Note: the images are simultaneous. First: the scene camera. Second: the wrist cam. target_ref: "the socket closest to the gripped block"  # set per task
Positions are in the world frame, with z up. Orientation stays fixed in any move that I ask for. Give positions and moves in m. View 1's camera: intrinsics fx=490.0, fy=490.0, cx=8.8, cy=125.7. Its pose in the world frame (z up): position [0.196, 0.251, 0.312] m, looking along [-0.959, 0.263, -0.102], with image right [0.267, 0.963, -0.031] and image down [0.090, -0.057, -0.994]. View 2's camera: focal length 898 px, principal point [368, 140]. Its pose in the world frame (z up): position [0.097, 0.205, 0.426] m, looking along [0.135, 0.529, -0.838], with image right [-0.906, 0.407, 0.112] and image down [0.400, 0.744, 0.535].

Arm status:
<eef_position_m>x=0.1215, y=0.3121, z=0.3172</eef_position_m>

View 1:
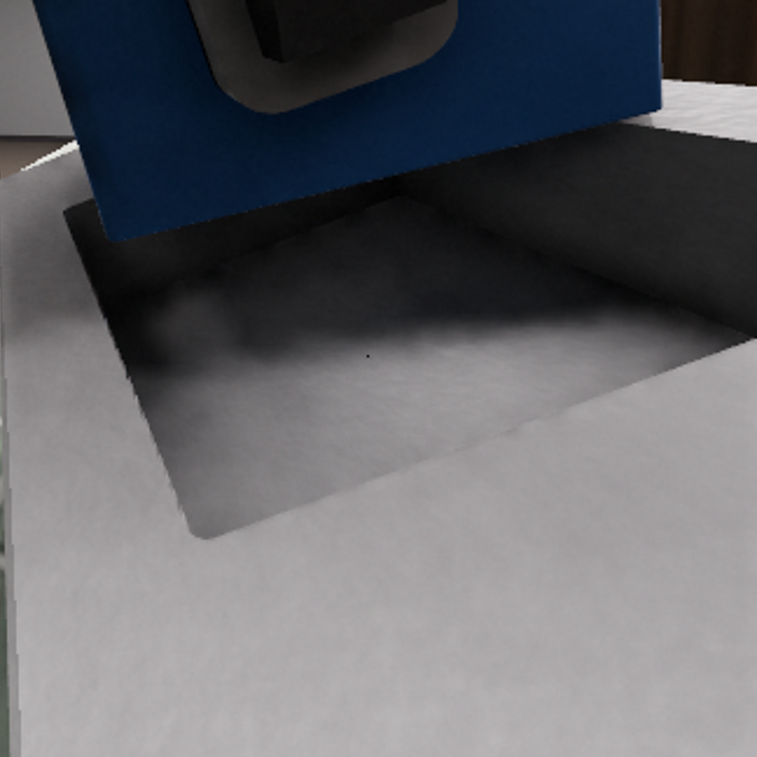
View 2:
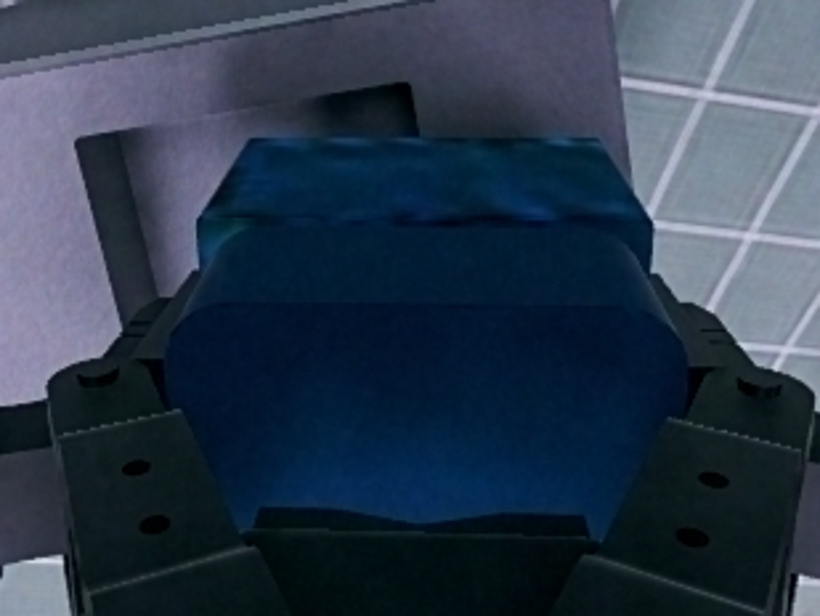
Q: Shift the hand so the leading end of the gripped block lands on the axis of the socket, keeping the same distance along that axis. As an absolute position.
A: x=0.1458, y=0.2982, z=0.3117
